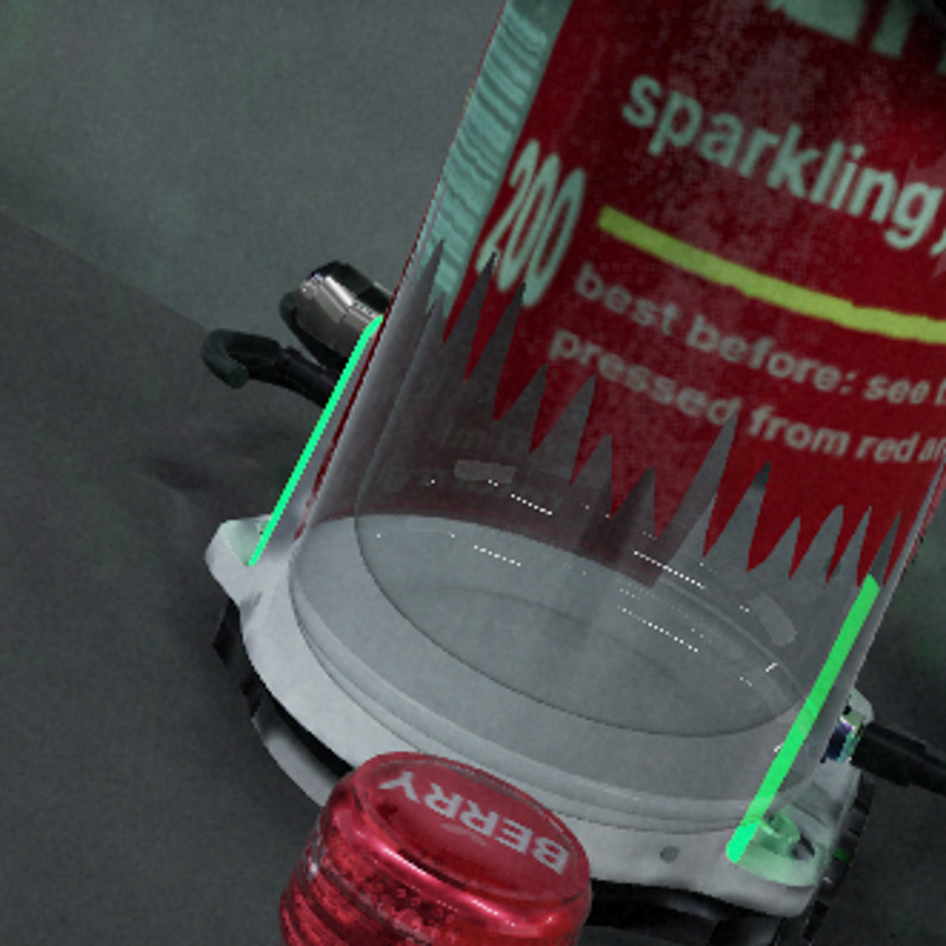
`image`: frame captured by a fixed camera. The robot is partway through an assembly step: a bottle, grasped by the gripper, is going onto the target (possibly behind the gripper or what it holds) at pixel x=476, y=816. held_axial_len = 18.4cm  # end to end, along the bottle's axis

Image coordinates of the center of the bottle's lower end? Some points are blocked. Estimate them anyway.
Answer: [539, 693]

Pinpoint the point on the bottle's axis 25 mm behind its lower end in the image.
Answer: [634, 465]

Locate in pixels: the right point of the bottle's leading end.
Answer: [781, 798]

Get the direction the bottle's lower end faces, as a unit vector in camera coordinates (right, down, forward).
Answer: [-0.33, 0.87, 0.38]

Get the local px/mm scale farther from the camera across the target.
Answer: 4.5

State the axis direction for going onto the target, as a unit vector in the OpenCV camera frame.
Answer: [-0.38, 0.86, 0.35]

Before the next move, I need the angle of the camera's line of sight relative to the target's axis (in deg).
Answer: 64

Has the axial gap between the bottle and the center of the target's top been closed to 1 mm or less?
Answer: No

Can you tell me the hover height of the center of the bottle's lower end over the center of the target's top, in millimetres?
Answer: 14.2

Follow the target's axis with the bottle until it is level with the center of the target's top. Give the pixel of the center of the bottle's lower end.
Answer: [480, 815]

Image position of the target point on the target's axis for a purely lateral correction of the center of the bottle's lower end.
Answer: [534, 695]

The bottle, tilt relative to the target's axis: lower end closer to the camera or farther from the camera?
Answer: Farther

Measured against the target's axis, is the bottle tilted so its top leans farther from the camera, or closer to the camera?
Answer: Closer

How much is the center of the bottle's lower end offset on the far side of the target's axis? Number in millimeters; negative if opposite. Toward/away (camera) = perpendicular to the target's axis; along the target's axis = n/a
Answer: +0.8
